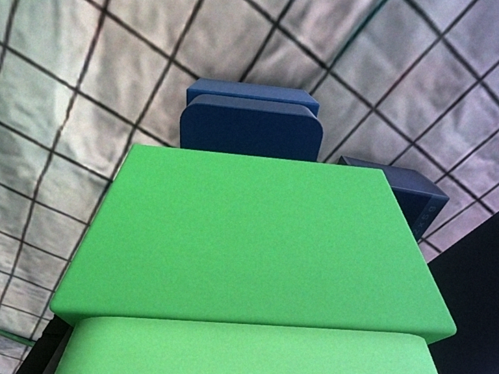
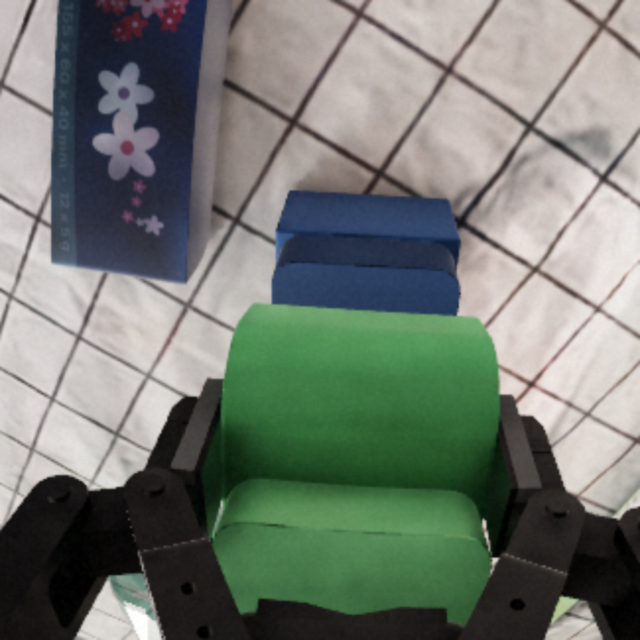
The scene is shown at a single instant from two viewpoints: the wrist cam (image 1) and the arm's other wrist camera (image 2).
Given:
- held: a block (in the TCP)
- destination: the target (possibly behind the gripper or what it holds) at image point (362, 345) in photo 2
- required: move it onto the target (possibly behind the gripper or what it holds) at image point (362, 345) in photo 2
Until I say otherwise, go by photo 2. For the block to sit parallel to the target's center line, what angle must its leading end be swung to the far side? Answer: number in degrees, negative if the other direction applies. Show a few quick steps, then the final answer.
If it were straight, the block would be seen about 41° from end-on
It's seen about 23° from end-on
Its back end leans 41 - 23 = 18° to the near side, so its leading end points to the far side
=> -18

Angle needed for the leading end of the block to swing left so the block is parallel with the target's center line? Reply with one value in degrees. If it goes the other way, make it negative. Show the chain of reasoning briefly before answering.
Leading end at (358, 416)
50 mm back along its center line: (354, 507)
If it were straight, that would be at (352, 557)
The difference has a component of 0.1 px right
At about 4.62 px/mm, that's 0.1 / 4.62 = 0.0 mm
Its back end leans asin(0.0 / 50) = 0° that way
=> 0
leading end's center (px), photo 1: (247, 227)
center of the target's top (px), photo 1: (246, 175)
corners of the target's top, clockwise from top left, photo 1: (178, 99), (329, 117), (298, 233), (180, 222)
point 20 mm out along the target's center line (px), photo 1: (246, 199)
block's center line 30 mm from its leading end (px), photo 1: (244, 325)
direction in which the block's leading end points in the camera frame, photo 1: [0.02, -0.73, 0.68]
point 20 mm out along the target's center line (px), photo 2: (361, 382)
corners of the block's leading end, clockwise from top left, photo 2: (251, 302), (480, 316), (454, 513), (247, 500)
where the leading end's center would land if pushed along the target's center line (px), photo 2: (360, 344)
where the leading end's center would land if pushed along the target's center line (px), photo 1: (247, 176)
